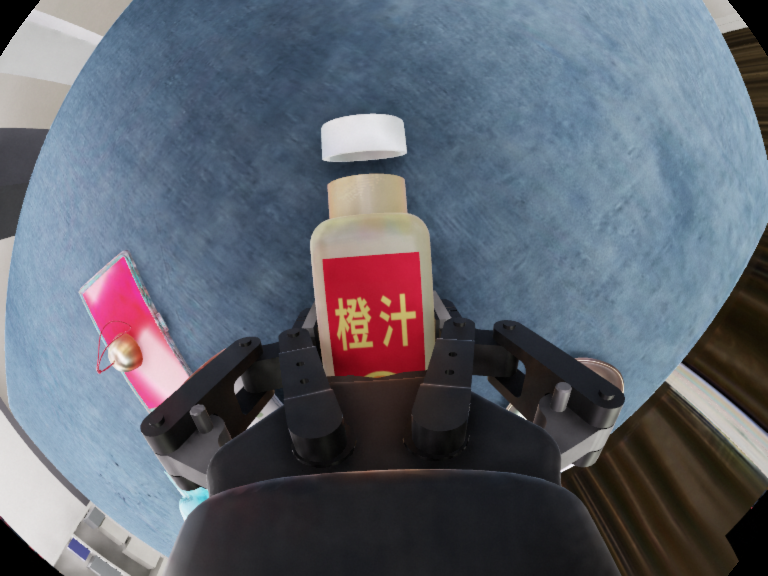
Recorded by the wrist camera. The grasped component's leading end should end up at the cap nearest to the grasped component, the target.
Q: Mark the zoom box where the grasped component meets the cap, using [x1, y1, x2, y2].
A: [270, 20, 660, 410]
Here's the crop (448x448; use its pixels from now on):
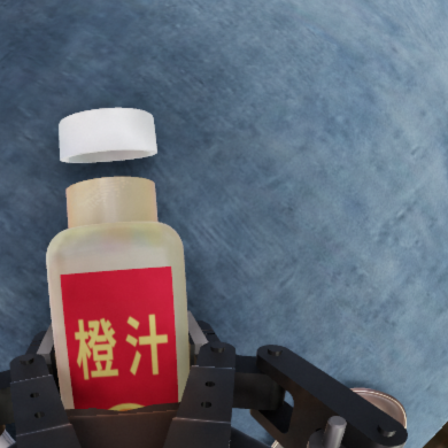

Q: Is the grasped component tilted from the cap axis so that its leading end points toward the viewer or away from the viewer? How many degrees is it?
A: 11° away

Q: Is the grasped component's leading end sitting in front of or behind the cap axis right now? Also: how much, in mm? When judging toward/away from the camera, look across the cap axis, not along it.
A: Hard to tell from this view: somewhere between 11 mm in front and 6 mm behind. A closer look or another angle would help.

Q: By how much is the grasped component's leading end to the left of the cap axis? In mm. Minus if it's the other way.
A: 0

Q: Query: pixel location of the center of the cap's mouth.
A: [108, 156]

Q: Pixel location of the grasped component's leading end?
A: [110, 187]

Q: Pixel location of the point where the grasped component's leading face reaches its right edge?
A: [154, 185]

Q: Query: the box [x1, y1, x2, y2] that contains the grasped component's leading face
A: [66, 176, 154, 197]

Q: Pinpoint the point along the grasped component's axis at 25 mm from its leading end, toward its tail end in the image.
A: [115, 250]

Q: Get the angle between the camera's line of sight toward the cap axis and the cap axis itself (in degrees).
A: 83

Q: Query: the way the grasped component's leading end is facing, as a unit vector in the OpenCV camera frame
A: [-0.07, -0.99, -0.12]

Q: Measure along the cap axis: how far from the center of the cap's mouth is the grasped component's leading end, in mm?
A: 13 mm

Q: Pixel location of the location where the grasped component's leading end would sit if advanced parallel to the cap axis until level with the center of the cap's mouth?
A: [108, 154]

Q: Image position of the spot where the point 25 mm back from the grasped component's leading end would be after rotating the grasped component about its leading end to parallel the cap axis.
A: [115, 249]

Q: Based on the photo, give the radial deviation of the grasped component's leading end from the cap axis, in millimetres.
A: 5
